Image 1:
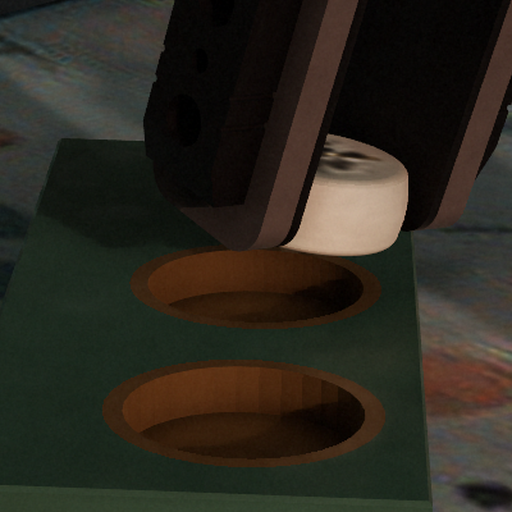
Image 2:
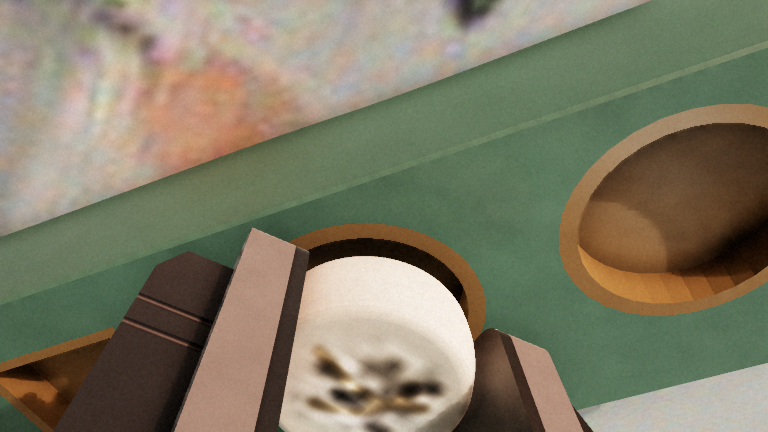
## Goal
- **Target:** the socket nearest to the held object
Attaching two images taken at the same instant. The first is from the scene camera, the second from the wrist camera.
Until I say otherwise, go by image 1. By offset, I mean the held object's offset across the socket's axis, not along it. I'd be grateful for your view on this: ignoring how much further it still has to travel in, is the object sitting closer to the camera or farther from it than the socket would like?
closer
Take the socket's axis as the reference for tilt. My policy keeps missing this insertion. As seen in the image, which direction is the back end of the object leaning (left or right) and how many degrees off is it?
Right, 8 degrees
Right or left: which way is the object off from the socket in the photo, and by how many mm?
Right, 6.4 mm
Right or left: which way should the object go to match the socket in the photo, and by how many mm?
Left, 6.4 mm
